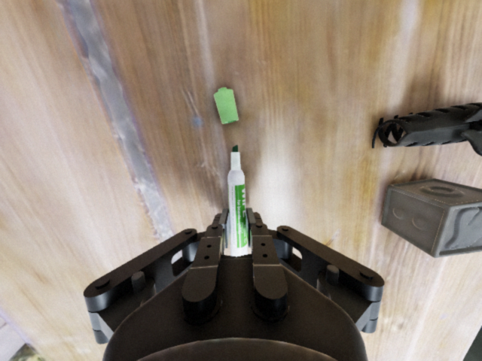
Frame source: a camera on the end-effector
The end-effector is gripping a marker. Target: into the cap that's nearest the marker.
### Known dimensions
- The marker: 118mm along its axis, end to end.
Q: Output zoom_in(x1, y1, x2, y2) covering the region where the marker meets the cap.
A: zoom_in(180, 90, 280, 190)
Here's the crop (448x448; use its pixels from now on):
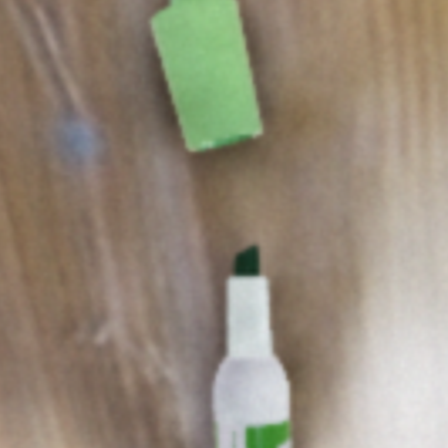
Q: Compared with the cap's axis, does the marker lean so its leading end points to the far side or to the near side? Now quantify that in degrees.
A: far side, 6°
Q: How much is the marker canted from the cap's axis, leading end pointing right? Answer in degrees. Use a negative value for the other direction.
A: 12
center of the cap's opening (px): [225, 141]
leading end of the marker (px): [250, 244]
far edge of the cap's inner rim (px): [226, 143]
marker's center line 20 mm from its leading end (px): [253, 341]
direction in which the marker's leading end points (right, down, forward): [-0.03, -0.98, -0.20]
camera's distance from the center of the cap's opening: 14.6 cm
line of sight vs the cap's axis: 85°
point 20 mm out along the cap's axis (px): [249, 239]
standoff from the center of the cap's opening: 0.0206 m
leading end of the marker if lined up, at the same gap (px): [250, 242]
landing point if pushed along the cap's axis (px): [224, 139]
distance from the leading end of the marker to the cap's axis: 0.0053 m
